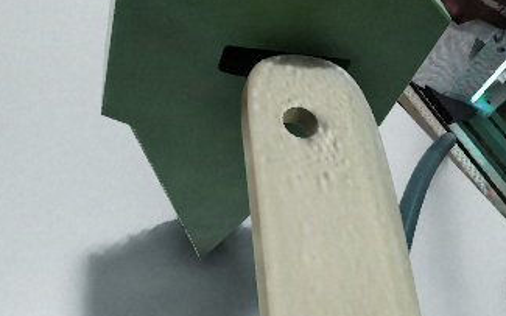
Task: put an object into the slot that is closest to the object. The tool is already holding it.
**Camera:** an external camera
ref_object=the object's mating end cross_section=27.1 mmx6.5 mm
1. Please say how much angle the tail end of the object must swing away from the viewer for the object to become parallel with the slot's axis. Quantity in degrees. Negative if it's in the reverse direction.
-4
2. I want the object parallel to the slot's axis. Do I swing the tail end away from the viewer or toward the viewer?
toward
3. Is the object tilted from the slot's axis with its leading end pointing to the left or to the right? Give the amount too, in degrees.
right, 5°
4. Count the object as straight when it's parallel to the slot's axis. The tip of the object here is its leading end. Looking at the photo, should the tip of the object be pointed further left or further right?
It should be pointed further left.
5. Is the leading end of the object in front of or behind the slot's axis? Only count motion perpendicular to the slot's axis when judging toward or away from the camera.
in front
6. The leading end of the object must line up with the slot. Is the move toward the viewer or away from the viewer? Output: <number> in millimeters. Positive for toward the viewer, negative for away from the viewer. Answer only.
-2.6
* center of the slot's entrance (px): (286, 67)
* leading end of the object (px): (300, 62)
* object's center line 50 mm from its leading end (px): (340, 294)
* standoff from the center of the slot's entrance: 2.0 mm
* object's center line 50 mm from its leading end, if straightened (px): (362, 281)
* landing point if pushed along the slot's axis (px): (298, 55)
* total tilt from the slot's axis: 6°
